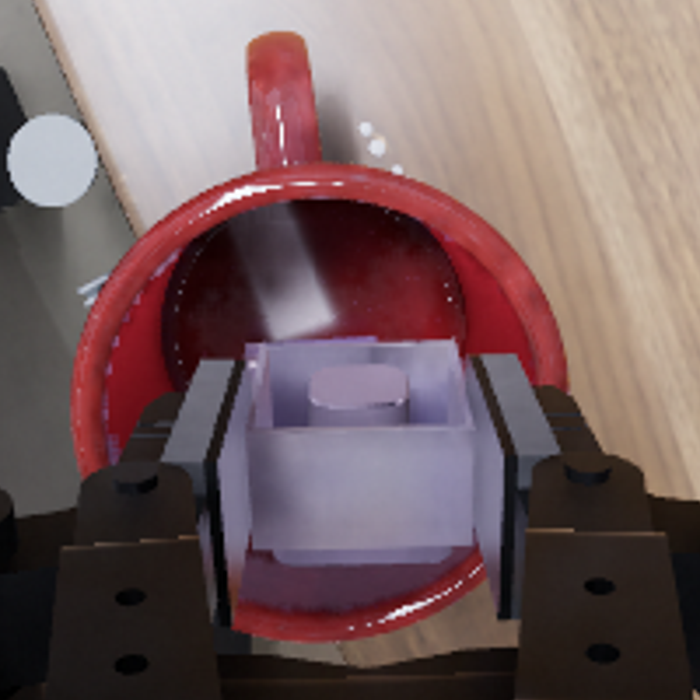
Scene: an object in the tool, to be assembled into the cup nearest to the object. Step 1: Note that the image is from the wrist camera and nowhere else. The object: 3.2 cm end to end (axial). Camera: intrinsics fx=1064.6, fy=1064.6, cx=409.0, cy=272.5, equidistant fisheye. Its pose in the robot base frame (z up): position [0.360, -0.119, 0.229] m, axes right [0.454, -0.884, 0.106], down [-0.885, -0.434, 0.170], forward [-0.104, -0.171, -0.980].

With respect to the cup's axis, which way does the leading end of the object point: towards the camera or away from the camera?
towards
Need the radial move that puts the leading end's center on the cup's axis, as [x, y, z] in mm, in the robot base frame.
[-10.7, 1.1, 0.0]
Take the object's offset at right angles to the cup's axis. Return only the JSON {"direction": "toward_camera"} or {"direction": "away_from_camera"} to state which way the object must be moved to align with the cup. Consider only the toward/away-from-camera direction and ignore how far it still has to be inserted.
{"direction": "away_from_camera"}
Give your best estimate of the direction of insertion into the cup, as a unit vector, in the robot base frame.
[0.00, 0.00, -1.00]
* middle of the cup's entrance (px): [322, 421]
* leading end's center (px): [359, 395]
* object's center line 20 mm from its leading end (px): [360, 452]
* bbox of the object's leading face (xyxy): [260, 340, 455, 448]
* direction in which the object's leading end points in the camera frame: [-0.05, -0.31, 0.95]
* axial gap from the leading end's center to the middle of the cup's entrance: 14.7 mm
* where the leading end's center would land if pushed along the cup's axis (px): [354, 372]
